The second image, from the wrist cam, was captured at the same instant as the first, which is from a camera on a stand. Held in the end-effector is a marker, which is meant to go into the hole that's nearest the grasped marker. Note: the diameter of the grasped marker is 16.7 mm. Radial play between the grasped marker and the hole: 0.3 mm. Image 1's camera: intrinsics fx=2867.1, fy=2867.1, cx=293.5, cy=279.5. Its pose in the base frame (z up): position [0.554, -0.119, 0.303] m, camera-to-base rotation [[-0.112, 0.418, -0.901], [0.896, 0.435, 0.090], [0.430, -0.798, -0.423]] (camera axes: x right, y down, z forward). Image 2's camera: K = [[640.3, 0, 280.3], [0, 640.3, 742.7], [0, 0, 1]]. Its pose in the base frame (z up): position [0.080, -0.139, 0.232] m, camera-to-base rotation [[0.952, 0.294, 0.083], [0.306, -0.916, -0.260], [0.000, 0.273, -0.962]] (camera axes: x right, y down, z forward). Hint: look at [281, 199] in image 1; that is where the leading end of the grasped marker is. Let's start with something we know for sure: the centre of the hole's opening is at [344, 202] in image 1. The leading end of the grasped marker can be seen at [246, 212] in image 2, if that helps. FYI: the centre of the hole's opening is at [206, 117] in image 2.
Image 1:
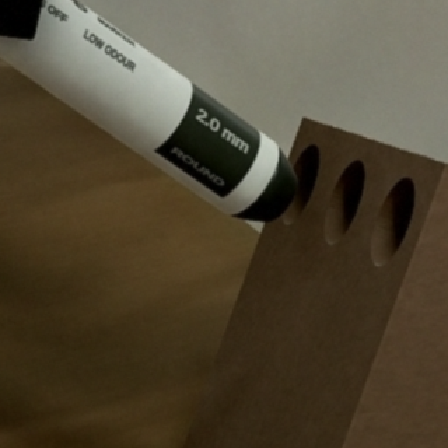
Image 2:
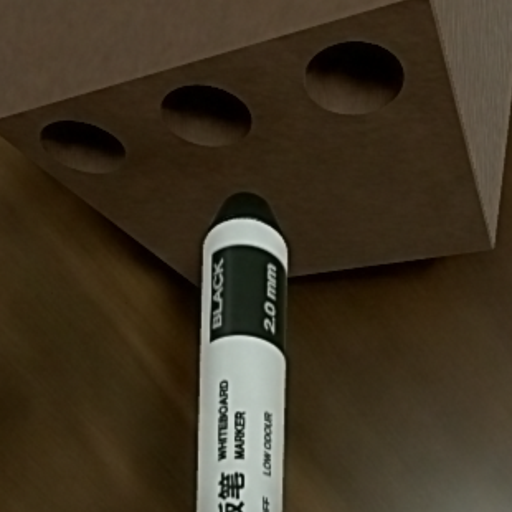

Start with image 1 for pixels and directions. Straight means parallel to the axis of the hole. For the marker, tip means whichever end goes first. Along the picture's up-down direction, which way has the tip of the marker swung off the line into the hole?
Downward
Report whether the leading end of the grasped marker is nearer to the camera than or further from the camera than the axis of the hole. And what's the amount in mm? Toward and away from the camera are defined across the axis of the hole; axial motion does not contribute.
7.2 mm nearer
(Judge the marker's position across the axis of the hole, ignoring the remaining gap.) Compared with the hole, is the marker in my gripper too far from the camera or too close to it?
It's too close to the camera.
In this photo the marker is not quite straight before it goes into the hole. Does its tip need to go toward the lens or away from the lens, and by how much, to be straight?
Toward the lens, 8°
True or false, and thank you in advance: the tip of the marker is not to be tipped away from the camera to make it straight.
True
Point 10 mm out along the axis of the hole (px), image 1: [298, 185]
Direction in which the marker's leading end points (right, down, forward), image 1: [0.74, 0.51, 0.45]
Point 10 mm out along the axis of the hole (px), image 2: [205, 180]
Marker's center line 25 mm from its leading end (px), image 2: [243, 338]
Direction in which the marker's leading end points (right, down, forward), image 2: [0.02, -1.00, 0.00]
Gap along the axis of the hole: 14.8 mm
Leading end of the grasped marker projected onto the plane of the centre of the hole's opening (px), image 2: [248, 121]
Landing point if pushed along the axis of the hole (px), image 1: [349, 224]
